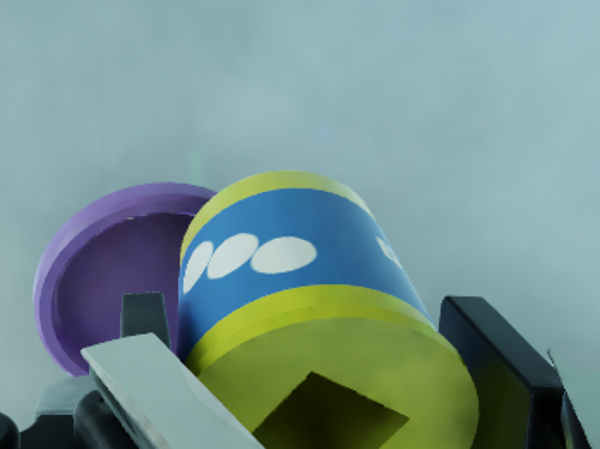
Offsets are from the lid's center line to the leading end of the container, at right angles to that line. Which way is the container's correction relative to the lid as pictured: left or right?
Left

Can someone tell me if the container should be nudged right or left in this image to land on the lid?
It should be nudged left.

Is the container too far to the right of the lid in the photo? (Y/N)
Y

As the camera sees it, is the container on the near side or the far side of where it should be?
the near side

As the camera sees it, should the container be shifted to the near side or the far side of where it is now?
the far side

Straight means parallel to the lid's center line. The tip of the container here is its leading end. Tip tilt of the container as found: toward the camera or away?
As found, the tip is tilted 2° toward the camera.

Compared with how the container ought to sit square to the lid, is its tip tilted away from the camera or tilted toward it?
Toward it

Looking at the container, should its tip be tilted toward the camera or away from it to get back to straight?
away

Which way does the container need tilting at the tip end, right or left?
Left
